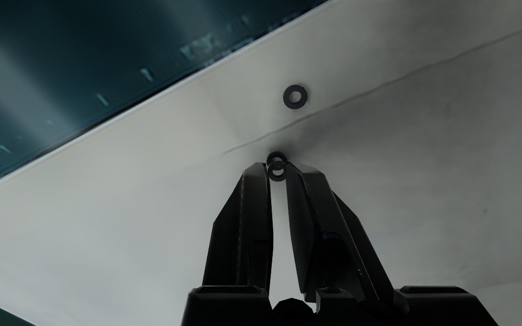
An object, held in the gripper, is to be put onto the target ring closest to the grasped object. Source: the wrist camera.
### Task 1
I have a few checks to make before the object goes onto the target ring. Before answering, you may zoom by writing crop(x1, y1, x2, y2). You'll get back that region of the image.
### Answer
crop(240, 110, 340, 210)
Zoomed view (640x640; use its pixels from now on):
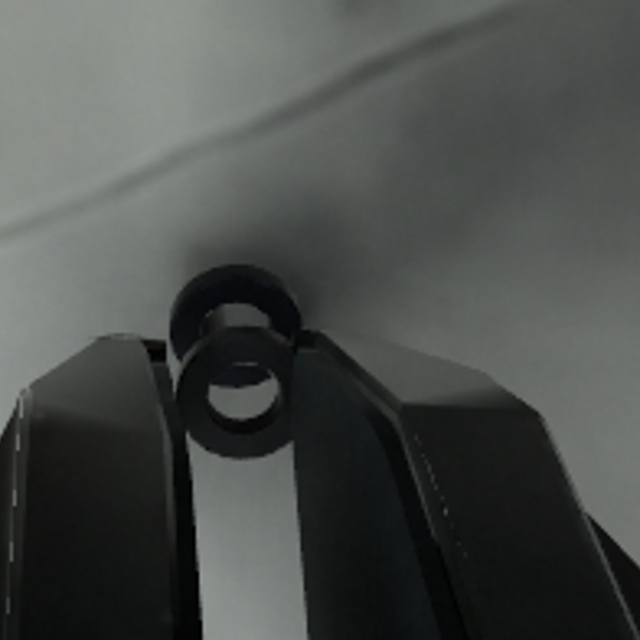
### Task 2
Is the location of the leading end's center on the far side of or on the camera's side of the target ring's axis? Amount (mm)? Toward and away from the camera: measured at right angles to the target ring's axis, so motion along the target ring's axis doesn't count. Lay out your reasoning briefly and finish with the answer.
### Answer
Leading end at (242, 386), target ring at (236, 334)
Gap along the axis ≈ 3.5 mm
Pushed straight on, it lands at (239, 359)
Its miss has a component of 24.5 px away from the camera
Scale that way ≈ 11.78 px/mm
Offset = 24.5 / 11.78 = 2.1 mm
Answer: far side, 2.1 mm
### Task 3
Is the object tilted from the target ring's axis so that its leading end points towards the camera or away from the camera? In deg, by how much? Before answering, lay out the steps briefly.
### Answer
If it were straight, the object would be seen about 34° from end-on
It's seen about 24° from end-on
Its tail end leans 34 - 24 = 10° towards the camera, so its leading end points away from the camera
Answer: away, 10 degrees
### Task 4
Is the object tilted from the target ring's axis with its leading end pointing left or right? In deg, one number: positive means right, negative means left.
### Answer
-2
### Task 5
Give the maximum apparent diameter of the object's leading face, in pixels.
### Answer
136 px
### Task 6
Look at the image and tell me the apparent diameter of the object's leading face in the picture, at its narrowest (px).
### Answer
124 px
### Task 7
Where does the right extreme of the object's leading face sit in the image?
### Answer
(310, 378)
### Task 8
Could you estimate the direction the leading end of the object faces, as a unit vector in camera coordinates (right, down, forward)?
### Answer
[-0.01, -0.37, 0.93]
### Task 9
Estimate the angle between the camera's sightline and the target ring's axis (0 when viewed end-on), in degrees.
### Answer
32 degrees
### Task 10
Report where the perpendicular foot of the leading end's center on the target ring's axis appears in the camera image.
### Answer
(239, 362)
